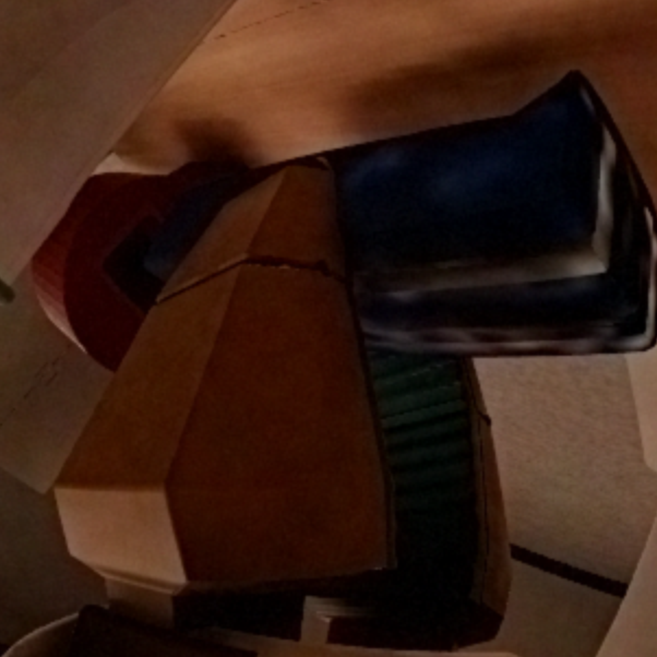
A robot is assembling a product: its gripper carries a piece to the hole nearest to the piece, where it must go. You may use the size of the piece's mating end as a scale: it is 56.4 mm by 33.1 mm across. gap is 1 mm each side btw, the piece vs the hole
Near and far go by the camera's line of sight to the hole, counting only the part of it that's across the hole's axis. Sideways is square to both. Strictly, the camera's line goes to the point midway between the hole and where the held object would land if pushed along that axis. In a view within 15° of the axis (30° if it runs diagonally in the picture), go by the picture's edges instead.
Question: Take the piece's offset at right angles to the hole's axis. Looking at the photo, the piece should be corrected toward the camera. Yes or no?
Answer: No

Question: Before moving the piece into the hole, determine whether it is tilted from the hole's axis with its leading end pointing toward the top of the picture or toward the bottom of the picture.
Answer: down

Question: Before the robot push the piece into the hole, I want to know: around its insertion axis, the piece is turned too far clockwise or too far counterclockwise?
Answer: Too far counterclockwise

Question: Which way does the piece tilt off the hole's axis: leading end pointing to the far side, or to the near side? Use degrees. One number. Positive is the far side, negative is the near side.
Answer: 6.3
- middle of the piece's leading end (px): (219, 273)
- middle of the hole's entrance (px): (163, 281)
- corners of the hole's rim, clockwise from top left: (150, 211), (220, 292), (177, 345), (98, 266)
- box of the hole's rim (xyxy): [98, 211, 220, 345]
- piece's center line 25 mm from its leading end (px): (260, 269)
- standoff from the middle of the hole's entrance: 68.4 mm
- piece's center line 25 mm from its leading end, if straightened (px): (263, 287)
